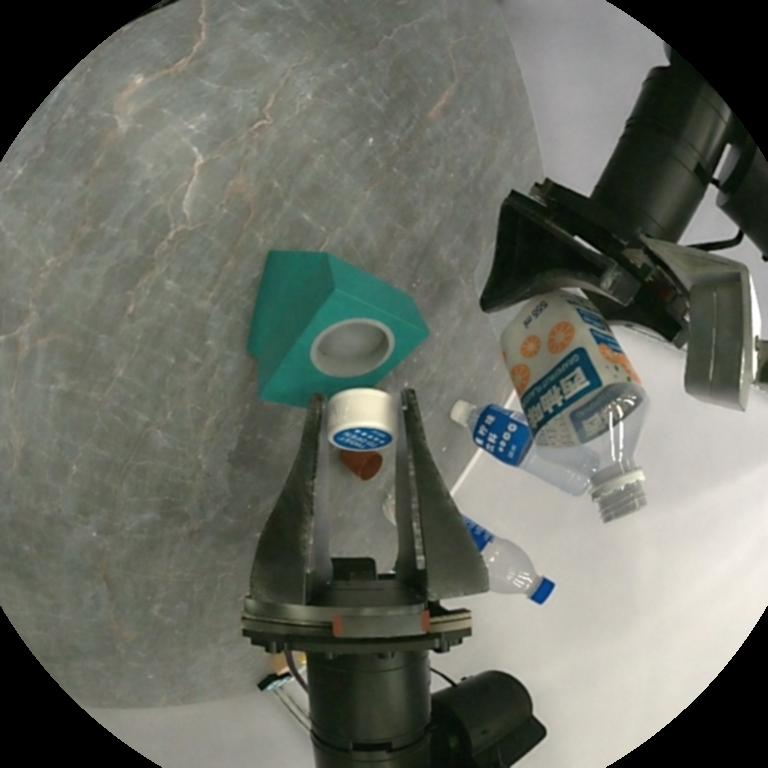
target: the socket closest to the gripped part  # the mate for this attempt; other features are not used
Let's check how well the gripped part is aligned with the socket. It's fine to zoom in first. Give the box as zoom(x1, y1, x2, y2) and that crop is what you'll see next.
zoom(250, 280, 460, 490)
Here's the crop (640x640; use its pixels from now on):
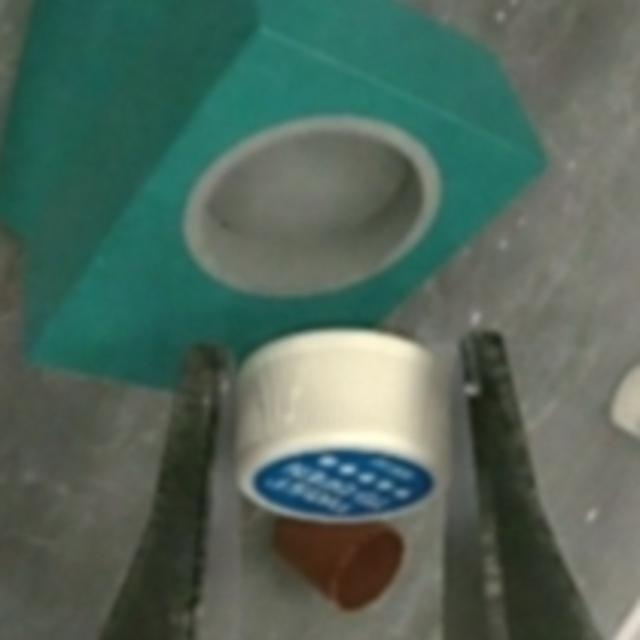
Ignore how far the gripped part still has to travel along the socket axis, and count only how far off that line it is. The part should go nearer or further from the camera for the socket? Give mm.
Nearer, 12 mm.
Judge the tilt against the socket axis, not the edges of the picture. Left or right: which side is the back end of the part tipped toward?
Left
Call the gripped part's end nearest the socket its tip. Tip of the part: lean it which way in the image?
Left
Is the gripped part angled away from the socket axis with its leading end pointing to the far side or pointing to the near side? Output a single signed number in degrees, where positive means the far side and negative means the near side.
-2
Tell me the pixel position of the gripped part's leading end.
(343, 385)
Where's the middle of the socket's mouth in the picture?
(314, 215)
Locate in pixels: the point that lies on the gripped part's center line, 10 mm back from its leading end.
(343, 449)
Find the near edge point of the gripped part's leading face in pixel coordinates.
(327, 330)
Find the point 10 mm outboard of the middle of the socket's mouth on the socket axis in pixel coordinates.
(327, 266)
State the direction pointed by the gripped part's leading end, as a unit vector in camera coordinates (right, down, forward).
[-0.03, -0.84, 0.54]
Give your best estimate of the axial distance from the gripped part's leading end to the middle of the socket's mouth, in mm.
23
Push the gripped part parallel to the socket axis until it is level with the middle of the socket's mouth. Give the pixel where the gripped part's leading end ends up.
(313, 265)
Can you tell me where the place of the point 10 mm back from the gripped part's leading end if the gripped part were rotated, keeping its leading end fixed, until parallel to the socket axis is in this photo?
(358, 445)
